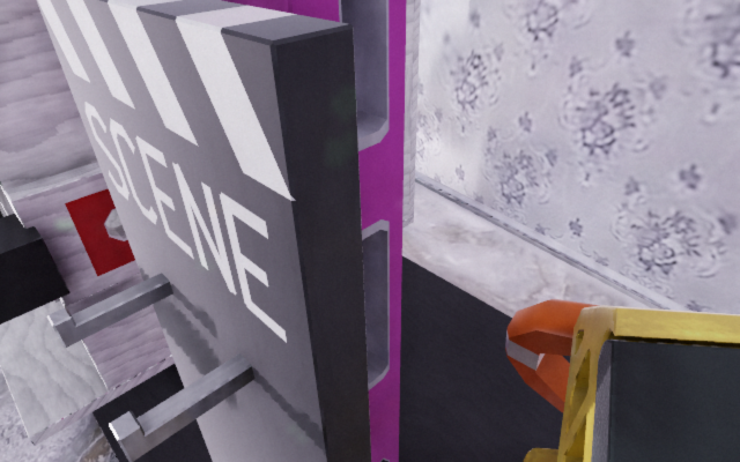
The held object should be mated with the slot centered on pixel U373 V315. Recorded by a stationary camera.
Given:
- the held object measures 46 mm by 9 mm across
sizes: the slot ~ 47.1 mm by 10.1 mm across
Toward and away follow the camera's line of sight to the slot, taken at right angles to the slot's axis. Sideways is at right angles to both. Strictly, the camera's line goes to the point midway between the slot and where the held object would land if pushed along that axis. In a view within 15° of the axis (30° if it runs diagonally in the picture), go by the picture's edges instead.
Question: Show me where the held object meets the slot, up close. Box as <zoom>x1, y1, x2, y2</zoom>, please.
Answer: <zoom>270, 152, 580, 462</zoom>
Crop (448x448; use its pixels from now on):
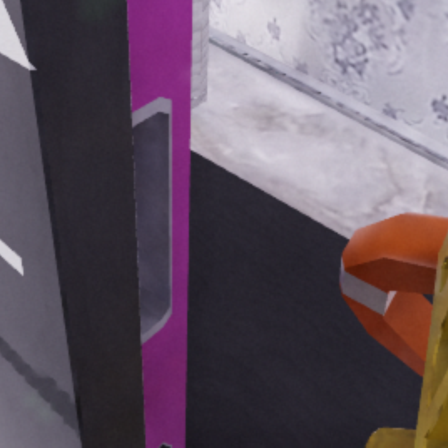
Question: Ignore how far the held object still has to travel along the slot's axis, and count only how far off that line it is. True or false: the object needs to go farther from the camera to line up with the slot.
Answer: False
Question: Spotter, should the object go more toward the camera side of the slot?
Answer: Yes
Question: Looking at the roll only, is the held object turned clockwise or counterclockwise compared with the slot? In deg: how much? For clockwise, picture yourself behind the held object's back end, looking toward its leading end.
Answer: counterclockwise, 19 degrees
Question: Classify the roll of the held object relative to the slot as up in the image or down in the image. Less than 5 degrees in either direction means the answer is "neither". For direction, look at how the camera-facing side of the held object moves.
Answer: down
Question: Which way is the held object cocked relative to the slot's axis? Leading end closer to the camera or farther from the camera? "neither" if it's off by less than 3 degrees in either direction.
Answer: closer
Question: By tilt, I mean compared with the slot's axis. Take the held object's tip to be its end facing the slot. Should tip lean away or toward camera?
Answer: away
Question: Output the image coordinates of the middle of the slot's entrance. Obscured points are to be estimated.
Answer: [148, 235]
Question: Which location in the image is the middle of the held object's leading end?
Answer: [347, 257]
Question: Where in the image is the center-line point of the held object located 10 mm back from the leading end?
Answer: [403, 286]
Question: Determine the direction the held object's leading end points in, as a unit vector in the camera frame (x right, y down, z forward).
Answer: [-0.79, -0.38, 0.48]
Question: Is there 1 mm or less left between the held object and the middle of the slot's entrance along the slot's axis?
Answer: no
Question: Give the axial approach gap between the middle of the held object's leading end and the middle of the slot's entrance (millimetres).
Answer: 23.3 mm
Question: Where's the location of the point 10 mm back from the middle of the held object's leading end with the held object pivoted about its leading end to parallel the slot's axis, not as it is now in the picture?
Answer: [400, 288]
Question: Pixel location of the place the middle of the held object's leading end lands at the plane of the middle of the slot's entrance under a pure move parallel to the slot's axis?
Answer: [241, 196]
